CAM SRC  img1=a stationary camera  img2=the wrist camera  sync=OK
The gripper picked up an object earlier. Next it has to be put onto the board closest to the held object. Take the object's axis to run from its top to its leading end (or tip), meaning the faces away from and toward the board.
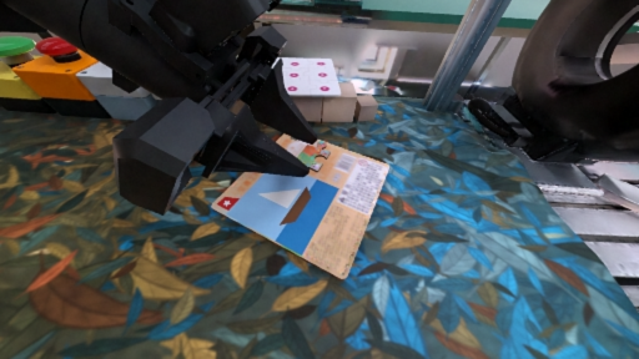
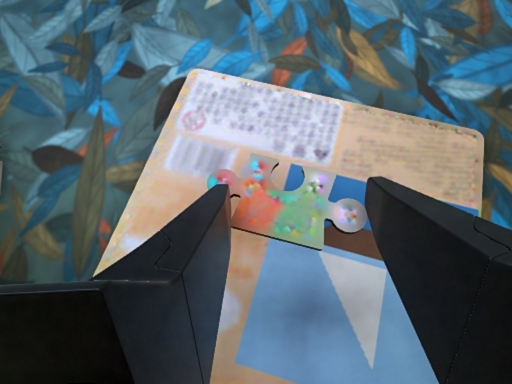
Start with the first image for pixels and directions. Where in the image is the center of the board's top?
[309, 183]
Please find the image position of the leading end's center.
[312, 158]
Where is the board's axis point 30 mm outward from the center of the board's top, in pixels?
[309, 165]
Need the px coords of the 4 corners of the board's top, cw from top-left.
[208, 206], [288, 128], [390, 165], [345, 281]
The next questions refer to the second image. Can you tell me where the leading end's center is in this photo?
[284, 201]
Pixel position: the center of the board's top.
[295, 234]
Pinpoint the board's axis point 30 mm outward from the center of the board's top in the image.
[303, 208]
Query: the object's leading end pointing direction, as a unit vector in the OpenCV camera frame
[0.01, 0.37, 0.93]
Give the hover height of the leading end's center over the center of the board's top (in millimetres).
33
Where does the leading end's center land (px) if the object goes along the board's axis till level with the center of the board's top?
[279, 231]
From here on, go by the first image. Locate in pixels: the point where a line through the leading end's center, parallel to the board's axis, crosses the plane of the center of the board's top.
[311, 179]
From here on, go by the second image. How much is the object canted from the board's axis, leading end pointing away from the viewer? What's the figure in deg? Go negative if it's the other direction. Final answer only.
+2
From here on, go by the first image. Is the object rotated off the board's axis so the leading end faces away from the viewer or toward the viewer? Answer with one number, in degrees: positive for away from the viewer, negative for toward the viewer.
0
